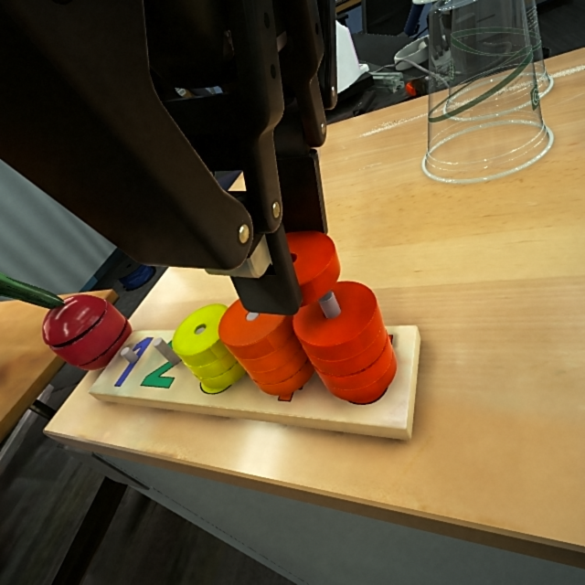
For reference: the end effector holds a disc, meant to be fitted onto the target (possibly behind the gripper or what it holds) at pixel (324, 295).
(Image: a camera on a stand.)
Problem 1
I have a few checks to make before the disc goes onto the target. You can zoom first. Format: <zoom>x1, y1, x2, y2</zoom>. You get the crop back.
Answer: <zoom>220, 200, 370, 350</zoom>
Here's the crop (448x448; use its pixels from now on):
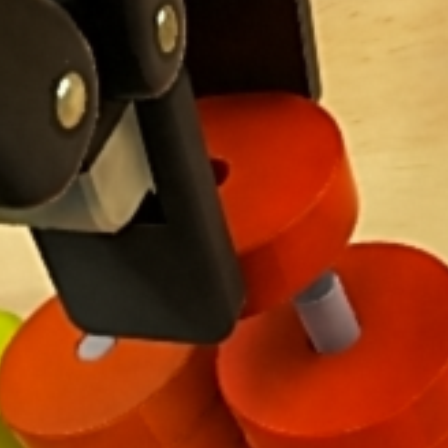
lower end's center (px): (226, 231)
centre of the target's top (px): (312, 284)
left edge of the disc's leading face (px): (99, 284)
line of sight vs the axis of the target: 50°
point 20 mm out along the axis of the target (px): (259, 171)
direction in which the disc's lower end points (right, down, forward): [0.30, 0.71, 0.63]
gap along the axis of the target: 9.2 mm

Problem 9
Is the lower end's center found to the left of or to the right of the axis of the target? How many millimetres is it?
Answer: left, 7.3 mm

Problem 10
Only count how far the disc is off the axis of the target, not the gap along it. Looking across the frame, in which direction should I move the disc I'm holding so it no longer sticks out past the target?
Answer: To the right.

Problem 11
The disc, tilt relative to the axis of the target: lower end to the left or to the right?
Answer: left

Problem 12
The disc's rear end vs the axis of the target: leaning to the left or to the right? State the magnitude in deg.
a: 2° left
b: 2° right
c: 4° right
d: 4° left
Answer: c

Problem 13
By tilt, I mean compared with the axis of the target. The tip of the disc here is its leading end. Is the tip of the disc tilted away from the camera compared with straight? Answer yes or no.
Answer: yes

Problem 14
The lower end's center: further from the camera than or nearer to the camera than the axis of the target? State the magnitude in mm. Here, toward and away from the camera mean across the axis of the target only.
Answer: further, 6.9 mm

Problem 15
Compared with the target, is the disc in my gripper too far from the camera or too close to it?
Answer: It's too far from the camera.
